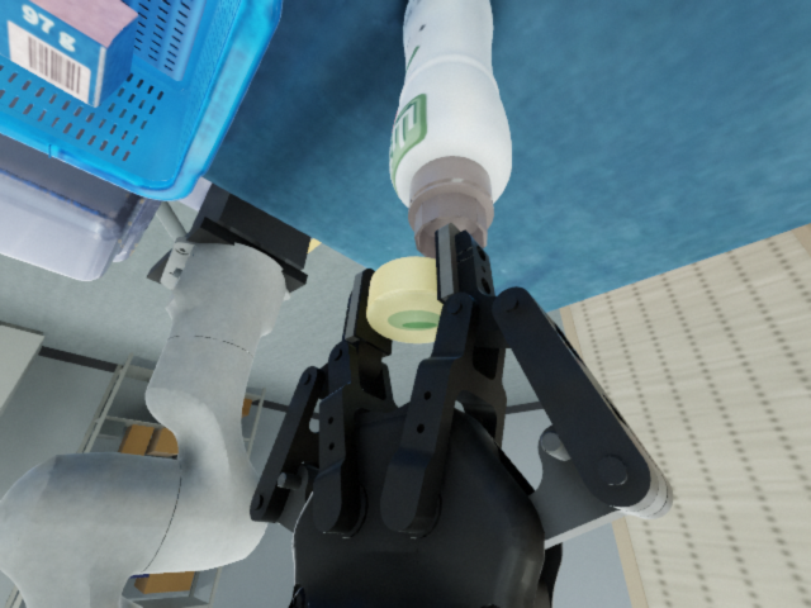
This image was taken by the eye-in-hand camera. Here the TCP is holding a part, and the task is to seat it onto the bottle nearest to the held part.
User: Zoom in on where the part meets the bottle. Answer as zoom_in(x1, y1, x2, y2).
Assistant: zoom_in(310, 130, 560, 380)
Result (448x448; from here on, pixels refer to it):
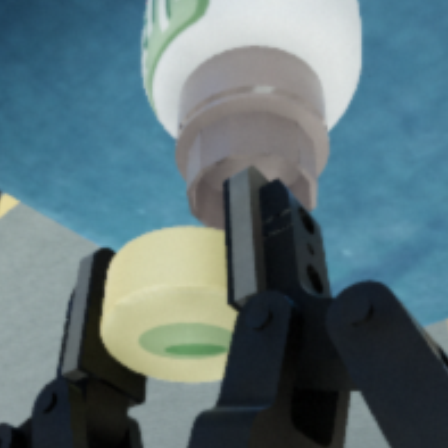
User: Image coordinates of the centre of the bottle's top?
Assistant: x=251, y=199
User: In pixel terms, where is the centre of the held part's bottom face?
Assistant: x=190, y=279
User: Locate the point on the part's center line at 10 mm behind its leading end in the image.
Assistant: x=189, y=313
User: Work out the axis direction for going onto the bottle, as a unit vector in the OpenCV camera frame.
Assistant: [0.05, -0.86, 0.50]
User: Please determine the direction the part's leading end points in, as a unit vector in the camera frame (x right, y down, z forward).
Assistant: [0.04, -0.81, 0.58]
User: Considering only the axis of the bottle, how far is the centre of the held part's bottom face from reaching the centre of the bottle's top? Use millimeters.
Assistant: 25.9 mm
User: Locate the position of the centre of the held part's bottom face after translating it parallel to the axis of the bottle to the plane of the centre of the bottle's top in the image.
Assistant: x=193, y=197
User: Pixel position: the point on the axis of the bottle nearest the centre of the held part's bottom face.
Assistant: x=252, y=282
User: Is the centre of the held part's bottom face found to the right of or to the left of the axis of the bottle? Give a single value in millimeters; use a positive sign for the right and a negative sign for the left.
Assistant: -15.2
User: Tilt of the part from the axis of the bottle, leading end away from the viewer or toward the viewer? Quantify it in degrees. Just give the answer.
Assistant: Away, 5.2 degrees
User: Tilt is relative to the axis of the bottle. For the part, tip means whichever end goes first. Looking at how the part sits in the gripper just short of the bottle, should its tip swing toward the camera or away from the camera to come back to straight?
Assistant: Its tip should swing 5.2° toward the camera.
